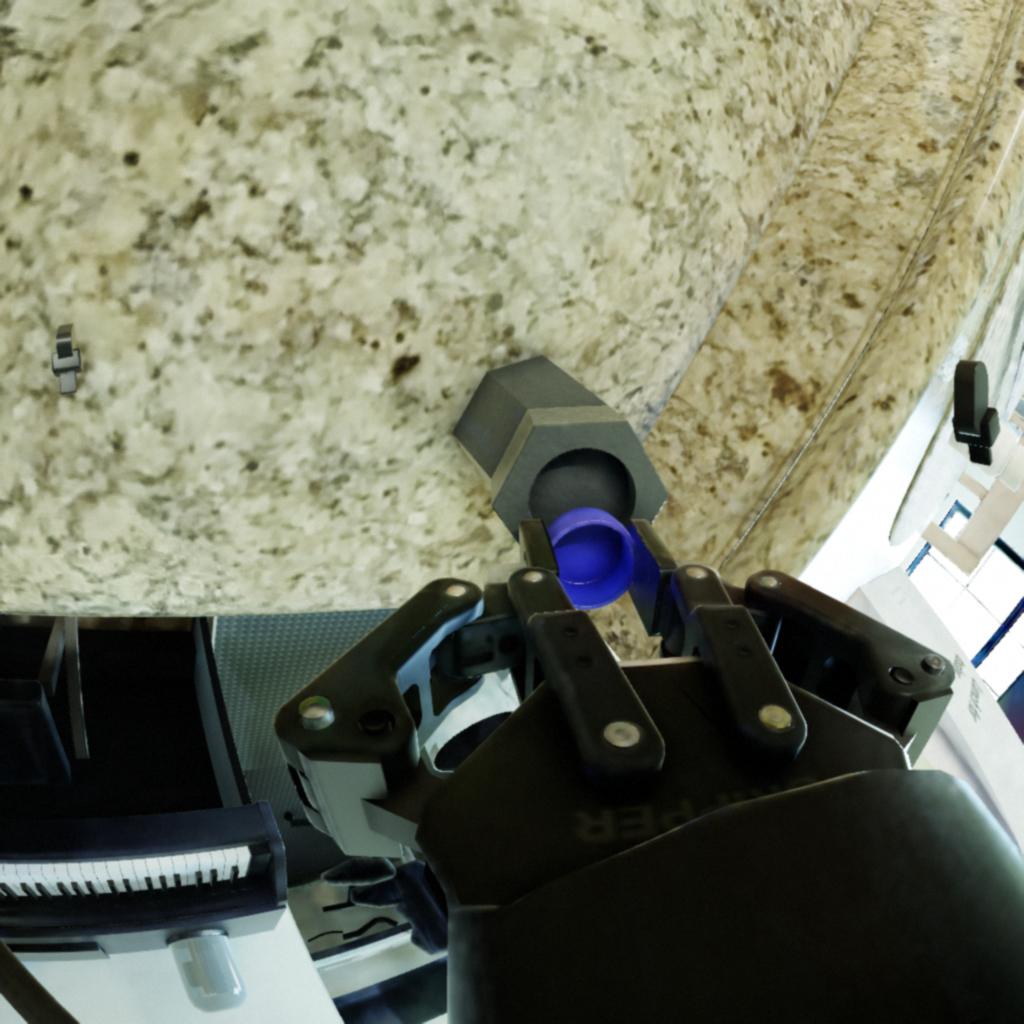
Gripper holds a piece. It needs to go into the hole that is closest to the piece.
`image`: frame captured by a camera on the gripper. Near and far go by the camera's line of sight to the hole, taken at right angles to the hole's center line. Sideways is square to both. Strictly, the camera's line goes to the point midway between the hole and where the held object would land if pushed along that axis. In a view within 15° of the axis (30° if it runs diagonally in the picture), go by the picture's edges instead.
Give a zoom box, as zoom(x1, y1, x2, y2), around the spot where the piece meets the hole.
zoom(430, 420, 720, 710)
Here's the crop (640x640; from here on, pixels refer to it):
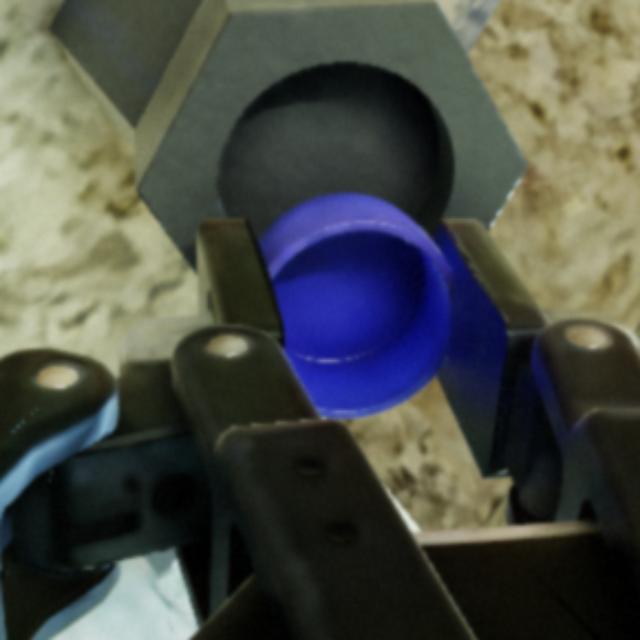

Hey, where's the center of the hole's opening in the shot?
(337, 179)

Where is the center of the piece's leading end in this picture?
(336, 280)

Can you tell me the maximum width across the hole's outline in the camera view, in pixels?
242 px

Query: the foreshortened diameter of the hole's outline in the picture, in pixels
219 px

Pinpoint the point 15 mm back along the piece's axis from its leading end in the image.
(355, 320)

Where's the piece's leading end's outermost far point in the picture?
(369, 357)

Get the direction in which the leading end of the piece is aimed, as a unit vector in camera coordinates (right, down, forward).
[-0.05, -0.31, 0.95]

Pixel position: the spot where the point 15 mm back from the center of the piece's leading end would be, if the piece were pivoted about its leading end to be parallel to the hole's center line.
(353, 325)

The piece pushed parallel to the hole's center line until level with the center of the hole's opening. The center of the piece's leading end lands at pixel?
(331, 268)

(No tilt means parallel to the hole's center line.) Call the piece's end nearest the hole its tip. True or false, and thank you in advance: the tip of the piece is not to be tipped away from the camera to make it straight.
True

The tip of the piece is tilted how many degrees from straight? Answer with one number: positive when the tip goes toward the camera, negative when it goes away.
-3°

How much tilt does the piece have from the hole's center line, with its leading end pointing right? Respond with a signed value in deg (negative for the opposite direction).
-2

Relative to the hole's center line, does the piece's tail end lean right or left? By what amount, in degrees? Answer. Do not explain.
right, 2 degrees

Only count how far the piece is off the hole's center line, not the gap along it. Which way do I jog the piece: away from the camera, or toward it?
toward

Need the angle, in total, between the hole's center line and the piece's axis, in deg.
3 degrees
